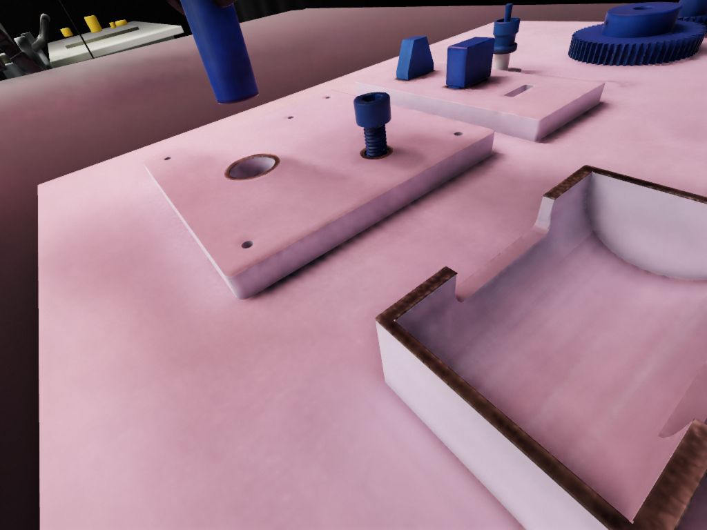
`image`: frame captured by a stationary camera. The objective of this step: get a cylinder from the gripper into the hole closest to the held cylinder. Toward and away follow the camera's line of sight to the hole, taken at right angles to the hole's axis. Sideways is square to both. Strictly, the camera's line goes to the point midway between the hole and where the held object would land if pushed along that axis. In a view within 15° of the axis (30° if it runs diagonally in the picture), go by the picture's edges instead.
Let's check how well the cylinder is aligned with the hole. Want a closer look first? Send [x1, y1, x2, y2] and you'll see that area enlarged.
[140, 0, 410, 270]
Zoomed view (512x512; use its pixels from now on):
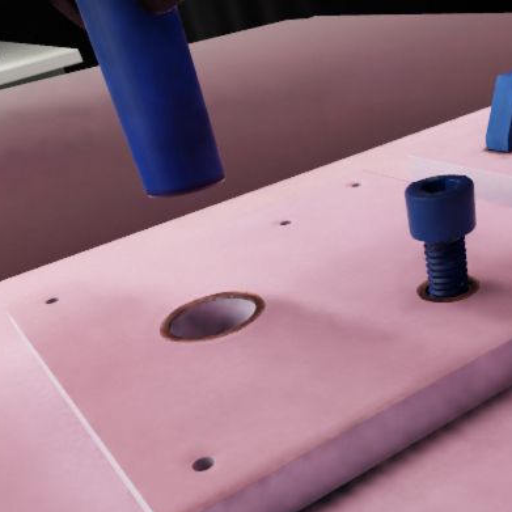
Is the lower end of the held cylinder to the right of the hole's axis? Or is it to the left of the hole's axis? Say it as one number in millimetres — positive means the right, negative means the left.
3.8
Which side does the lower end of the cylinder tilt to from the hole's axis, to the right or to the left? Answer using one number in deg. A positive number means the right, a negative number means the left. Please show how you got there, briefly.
Lower end at x=187, y=187
20 mm back along its center line: x=147, y=65
If it were straight, that would be at x=145, y=65
The difference has a component of 2.0 px to the right
At about 5.81 px/mm, that's 2.0 / 5.81 = 0.3 mm
Its upper end leans asin(0.3 / 20) = 1° that way, so its lower end points to the left
Answer: -1
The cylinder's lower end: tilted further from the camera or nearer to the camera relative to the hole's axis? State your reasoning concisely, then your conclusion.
Lower end at x=187, y=187
20 mm back along its center line: x=147, y=65
If it were straight, that would be at x=145, y=65
The difference has a component of 0.9 px further from the camera
At about 0.63 px/mm, that's 0.9 / 0.63 = 1.4 mm
Its upper end leans asin(1.4 / 20) = 4° that way, so its lower end points nearer to the camera
Answer: Nearer
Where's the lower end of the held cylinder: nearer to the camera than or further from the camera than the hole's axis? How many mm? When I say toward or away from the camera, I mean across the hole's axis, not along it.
Further, 7.4 mm
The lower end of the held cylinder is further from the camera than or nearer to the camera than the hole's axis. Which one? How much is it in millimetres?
Further, 7.4 mm
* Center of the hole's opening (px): x=212, y=315
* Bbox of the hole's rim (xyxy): [168, 295, 256, 337]
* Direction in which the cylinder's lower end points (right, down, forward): [0.15, 0.78, 0.61]
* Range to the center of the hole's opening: 14.6 cm
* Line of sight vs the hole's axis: 68°
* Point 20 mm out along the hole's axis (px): x=176, y=217
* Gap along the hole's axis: 22.8 mm
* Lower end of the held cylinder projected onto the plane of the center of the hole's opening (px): x=225, y=297
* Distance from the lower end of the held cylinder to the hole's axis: 8.4 mm
